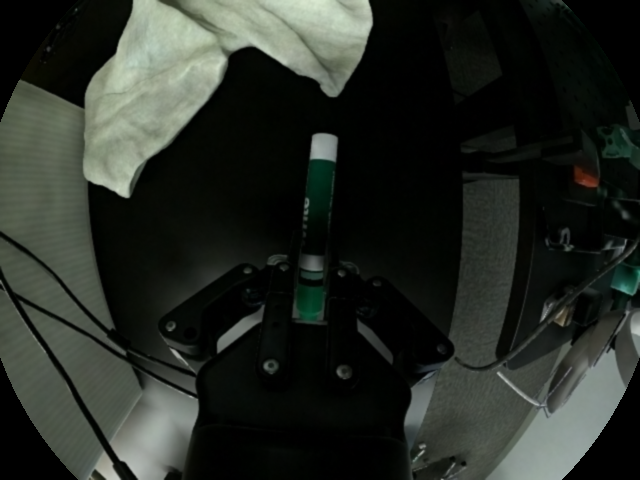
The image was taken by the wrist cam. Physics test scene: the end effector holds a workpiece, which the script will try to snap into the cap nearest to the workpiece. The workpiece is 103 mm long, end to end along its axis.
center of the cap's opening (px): (311, 282)
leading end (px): (311, 280)
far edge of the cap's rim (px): (311, 278)
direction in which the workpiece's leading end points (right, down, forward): [-0.10, 0.98, 0.14]
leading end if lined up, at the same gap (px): (311, 280)
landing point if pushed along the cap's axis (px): (310, 282)
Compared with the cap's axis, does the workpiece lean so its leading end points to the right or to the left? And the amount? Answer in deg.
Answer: left, 0.6 degrees
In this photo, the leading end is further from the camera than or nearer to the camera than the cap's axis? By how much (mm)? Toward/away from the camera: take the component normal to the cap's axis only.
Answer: Unclear from this view: probably between 6.0 mm nearer and 4.0 mm further. A closer look or another angle would help.
